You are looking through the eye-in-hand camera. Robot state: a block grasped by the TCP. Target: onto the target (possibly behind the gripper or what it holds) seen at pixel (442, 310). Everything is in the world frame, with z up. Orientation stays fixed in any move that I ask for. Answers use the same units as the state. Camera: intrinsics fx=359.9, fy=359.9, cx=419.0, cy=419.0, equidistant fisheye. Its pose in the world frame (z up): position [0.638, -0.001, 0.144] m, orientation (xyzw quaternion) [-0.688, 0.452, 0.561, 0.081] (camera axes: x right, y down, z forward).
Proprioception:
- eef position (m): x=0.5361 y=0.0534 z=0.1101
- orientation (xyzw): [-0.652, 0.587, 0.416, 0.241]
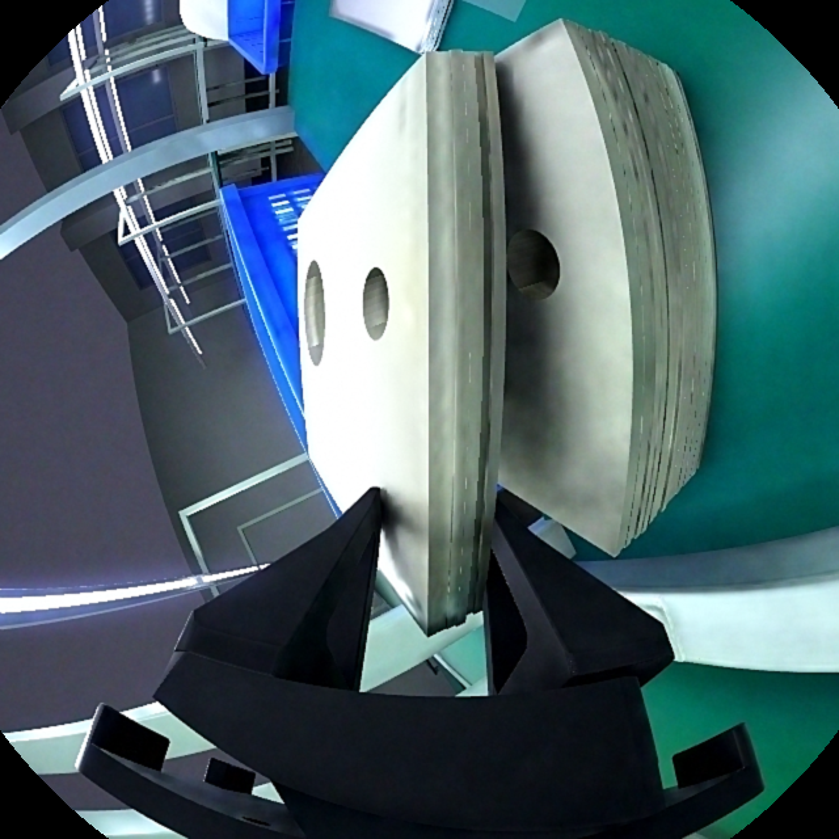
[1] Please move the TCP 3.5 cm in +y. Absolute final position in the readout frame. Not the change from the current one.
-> x=0.5361 y=0.0884 z=0.1101

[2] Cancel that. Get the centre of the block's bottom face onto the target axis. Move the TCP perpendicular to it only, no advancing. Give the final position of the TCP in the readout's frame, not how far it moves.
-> x=0.5446 y=0.0375 z=0.1101
